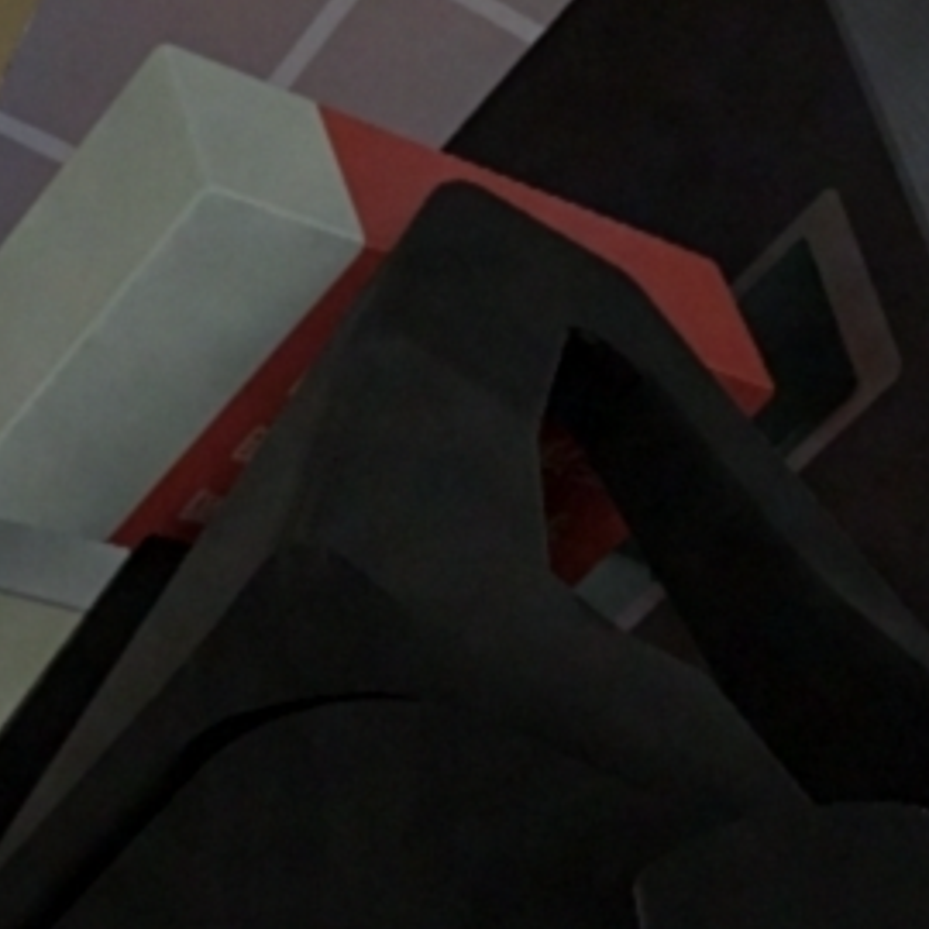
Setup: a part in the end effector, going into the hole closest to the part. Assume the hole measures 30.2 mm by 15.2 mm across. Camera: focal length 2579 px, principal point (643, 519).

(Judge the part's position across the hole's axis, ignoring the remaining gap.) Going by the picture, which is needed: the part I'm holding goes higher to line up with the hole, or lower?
higher

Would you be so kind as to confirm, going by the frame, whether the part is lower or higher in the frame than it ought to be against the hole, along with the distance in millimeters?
Lower, 2 mm

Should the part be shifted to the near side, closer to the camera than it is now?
Yes

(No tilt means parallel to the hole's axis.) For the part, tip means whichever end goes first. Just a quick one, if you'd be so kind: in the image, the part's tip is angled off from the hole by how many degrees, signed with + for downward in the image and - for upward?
-6°

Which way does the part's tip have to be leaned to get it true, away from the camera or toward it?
Toward

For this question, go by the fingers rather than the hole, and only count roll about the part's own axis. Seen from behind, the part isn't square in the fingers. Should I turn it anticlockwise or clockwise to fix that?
anticlockwise

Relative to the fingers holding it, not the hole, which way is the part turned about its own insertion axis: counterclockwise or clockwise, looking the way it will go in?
Clockwise

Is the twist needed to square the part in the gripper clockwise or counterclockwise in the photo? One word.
counterclockwise
